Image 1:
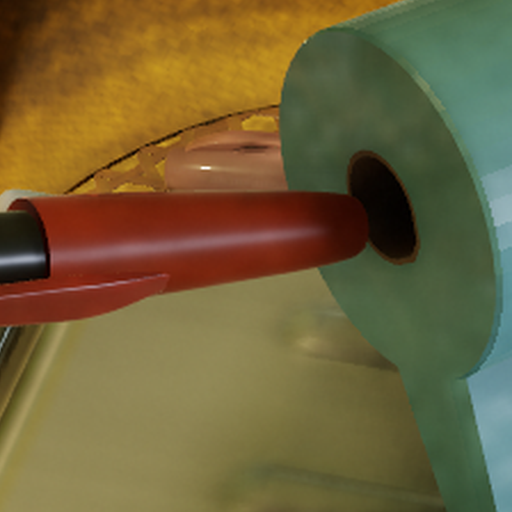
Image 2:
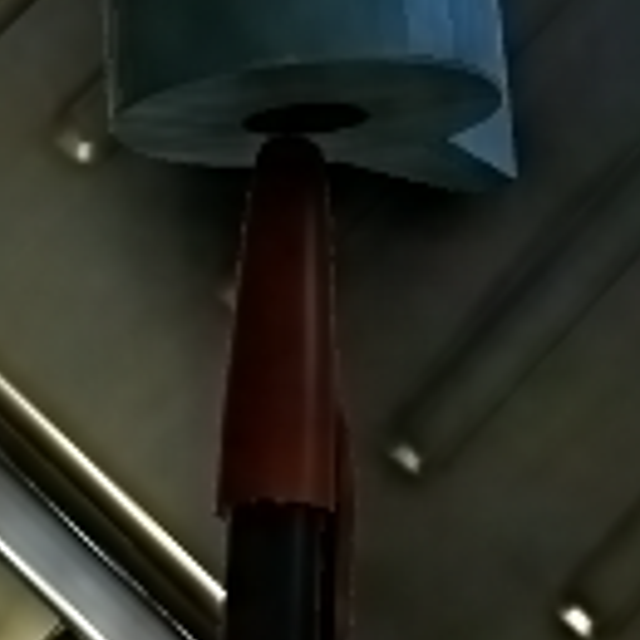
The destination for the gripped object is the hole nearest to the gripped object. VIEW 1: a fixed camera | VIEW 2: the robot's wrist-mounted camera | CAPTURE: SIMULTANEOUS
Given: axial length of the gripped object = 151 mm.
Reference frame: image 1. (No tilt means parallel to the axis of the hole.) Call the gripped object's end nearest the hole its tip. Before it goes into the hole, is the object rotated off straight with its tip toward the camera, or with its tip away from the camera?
It's rotated with its tip away from the camera.
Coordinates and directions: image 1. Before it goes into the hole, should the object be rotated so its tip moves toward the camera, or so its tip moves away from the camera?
It should be rotated so its tip moves toward the camera.
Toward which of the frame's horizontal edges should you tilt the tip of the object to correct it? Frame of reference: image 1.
Toward the top edge
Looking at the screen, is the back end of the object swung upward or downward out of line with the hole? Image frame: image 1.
upward
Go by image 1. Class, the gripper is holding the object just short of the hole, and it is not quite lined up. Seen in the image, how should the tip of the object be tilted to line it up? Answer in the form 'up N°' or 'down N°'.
up 15°
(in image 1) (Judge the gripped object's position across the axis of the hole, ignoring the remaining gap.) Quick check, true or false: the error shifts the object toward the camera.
False
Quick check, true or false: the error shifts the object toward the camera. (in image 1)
False
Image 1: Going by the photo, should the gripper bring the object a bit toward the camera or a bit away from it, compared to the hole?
A bit toward the camera, 3.0 mm.
